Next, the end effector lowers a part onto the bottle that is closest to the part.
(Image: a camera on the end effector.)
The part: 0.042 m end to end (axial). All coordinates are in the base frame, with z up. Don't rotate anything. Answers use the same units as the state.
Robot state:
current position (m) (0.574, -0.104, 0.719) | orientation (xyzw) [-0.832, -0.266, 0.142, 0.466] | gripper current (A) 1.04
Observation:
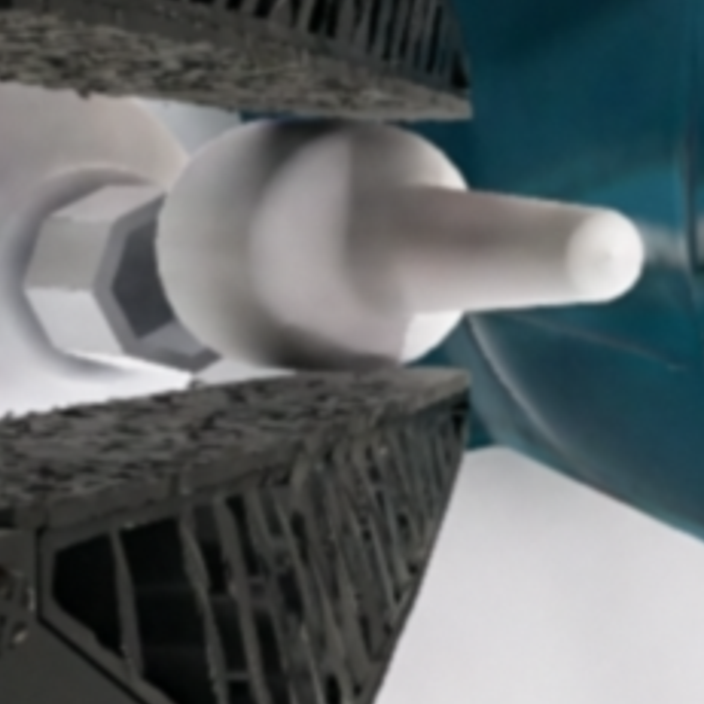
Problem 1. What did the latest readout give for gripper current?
1.04 A
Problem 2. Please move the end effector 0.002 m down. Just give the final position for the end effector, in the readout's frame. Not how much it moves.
(0.574, -0.104, 0.717)
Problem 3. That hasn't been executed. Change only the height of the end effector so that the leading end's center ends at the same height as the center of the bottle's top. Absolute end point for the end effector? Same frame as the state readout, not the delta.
(0.574, -0.104, 0.711)
